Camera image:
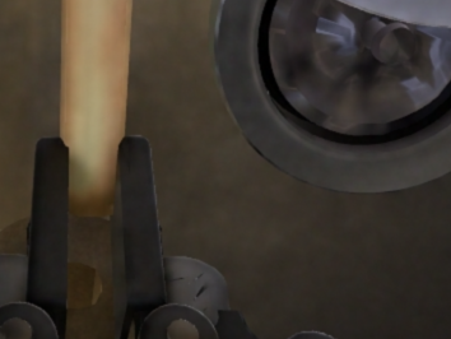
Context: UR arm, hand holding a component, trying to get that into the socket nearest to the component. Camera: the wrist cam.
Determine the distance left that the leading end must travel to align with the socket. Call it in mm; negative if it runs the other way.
3.7
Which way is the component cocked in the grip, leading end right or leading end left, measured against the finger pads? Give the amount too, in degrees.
1° left
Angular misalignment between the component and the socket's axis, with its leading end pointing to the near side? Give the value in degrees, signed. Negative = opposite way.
15
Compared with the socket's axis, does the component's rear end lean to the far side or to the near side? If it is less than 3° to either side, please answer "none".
far side
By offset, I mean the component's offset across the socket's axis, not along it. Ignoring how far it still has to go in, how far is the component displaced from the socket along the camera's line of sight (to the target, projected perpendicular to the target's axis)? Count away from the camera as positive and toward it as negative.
+7.6 mm
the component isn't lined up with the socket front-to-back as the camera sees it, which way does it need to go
forward, toward the camera
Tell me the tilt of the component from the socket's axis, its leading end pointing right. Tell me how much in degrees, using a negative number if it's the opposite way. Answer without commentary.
1
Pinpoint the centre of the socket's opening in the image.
[66, 284]
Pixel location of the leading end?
[89, 204]
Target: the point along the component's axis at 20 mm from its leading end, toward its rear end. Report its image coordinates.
[95, 117]
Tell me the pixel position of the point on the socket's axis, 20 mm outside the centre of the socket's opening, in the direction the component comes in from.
[70, 223]
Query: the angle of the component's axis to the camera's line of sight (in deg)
59
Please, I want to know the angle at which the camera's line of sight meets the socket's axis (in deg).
36
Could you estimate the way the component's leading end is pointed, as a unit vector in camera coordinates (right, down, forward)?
[-0.05, 0.91, 0.40]
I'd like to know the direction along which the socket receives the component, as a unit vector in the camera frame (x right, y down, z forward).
[-0.06, 0.77, 0.63]
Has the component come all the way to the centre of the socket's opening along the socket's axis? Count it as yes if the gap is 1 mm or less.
no
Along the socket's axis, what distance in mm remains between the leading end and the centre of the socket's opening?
17.8 mm
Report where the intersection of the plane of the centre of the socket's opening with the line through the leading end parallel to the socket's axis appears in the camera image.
[84, 258]
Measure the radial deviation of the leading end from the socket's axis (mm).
8.5
